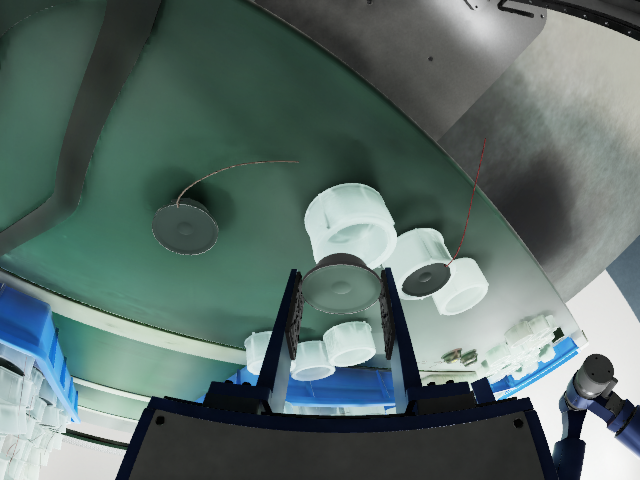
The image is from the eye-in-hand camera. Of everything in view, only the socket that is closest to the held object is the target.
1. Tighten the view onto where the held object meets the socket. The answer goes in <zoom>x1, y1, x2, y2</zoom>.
<zoom>210, 160, 420, 370</zoom>
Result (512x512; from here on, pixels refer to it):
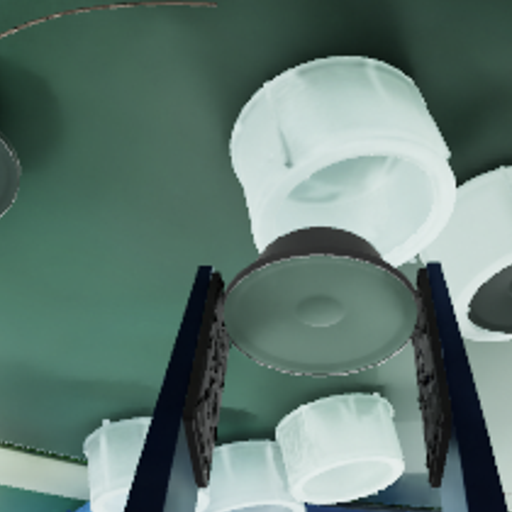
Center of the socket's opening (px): (357, 218)
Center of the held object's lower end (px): (320, 265)
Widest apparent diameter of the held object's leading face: 120 px
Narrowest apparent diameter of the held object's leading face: 80 px
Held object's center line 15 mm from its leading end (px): (320, 308)
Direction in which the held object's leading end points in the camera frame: [0.05, -0.68, 0.74]
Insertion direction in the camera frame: [-0.16, -0.70, 0.69]

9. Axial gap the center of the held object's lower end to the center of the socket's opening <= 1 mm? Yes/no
No
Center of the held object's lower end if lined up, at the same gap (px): (372, 265)
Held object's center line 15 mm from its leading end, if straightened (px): (331, 308)
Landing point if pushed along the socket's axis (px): (307, 217)

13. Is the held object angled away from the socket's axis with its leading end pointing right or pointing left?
Right

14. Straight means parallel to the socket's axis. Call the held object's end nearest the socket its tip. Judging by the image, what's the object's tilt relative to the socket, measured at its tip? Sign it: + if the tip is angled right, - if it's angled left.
11°

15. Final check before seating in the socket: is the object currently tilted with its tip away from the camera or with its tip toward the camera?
It is tilted with its tip 6° away from the camera.

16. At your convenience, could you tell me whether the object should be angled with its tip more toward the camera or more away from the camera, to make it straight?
Toward

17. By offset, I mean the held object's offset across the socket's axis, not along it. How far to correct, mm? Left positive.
-14.1 mm

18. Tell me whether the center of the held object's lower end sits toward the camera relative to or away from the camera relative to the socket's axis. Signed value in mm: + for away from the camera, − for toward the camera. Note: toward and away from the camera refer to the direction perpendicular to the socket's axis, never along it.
-6.9

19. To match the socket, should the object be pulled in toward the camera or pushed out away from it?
Pushed out
